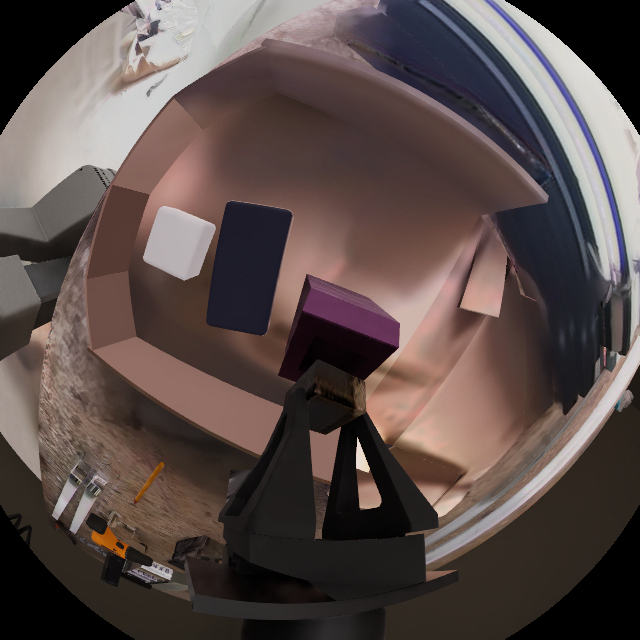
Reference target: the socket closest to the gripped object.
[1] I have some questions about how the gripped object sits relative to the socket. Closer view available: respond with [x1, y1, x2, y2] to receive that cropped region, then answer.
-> [260, 300, 420, 460]
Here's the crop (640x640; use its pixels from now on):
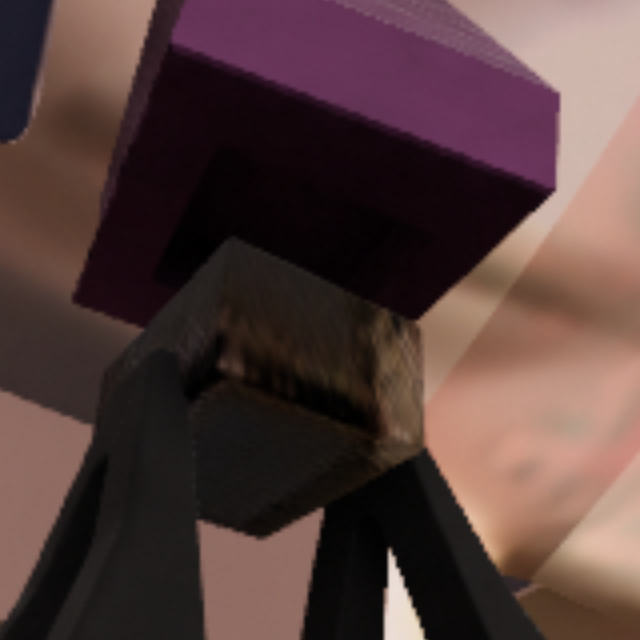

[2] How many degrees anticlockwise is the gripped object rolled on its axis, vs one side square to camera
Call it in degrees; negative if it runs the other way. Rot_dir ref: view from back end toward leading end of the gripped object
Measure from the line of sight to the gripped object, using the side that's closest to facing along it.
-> -26.5

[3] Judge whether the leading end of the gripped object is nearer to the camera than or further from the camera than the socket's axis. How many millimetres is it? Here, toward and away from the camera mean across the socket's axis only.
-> Nearer, 0.5 mm
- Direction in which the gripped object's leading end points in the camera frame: [0.10, -0.68, 0.73]
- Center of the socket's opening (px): (280, 260)
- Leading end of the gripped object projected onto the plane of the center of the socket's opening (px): (276, 257)

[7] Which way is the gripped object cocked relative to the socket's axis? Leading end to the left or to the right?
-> Left

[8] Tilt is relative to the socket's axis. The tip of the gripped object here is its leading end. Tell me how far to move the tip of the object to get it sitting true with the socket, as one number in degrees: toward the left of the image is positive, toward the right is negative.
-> -6.9°
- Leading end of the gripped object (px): (253, 348)

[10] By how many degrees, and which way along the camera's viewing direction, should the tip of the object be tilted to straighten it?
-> 7.1° toward the camera
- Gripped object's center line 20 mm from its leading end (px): (240, 469)

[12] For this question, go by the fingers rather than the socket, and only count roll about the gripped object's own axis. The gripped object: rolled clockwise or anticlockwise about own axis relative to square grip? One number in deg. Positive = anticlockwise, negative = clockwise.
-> -0.4
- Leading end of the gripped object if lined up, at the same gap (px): (257, 350)

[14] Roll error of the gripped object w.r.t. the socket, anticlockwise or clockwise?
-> Clockwise

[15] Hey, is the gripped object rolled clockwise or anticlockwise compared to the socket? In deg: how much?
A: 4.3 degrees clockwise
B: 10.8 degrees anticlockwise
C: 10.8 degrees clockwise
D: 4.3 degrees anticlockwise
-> C
